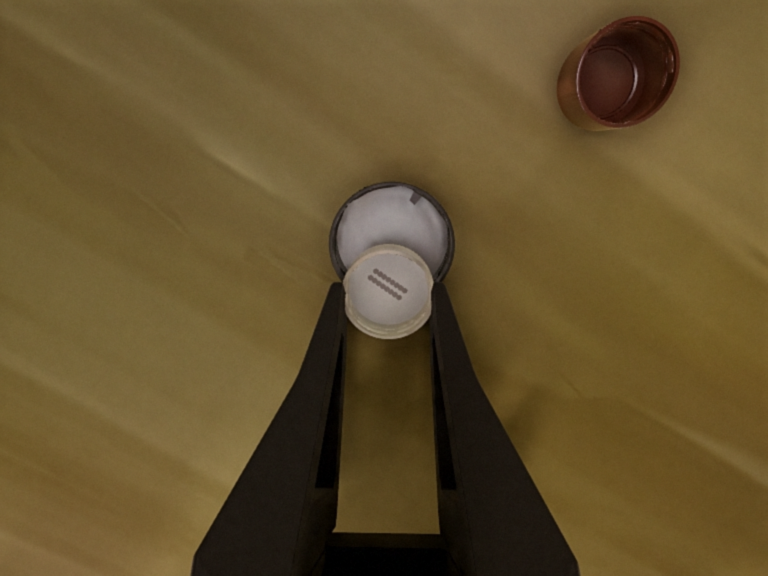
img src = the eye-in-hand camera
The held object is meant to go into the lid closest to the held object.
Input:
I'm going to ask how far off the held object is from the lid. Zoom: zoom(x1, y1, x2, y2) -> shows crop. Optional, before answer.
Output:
zoom(280, 160, 580, 460)
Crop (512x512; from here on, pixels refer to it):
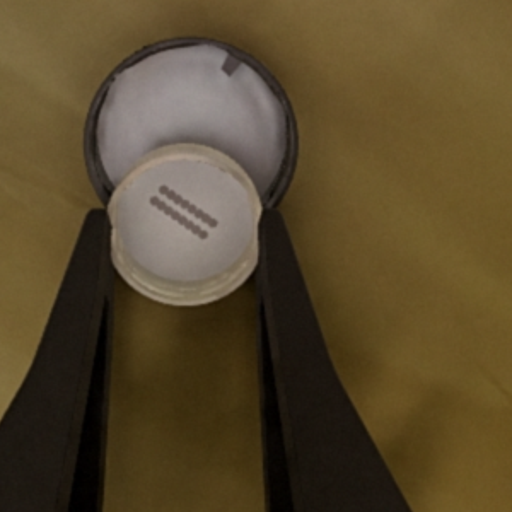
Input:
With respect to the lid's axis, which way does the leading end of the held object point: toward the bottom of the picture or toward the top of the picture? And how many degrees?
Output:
0 degrees
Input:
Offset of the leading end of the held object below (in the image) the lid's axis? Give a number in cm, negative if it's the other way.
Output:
1.33
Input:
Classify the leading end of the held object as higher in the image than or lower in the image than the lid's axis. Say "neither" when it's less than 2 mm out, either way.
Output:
lower
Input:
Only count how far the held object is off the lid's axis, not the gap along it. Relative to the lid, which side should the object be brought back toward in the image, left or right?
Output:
Right
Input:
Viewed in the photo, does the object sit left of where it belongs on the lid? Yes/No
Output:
Yes
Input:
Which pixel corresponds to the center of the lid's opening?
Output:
(190, 148)
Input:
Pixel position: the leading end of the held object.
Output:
(185, 215)
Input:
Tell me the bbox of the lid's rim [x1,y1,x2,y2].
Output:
[88, 43, 292, 244]
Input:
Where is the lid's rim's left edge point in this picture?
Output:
(87, 147)
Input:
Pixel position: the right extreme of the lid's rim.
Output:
(293, 149)
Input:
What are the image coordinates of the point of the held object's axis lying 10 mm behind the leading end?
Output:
(184, 230)
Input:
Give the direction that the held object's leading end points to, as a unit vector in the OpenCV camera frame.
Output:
[0.03, -0.30, 0.95]
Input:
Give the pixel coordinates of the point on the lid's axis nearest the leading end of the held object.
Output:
(190, 150)
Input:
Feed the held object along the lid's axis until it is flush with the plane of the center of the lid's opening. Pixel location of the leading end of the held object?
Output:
(185, 212)
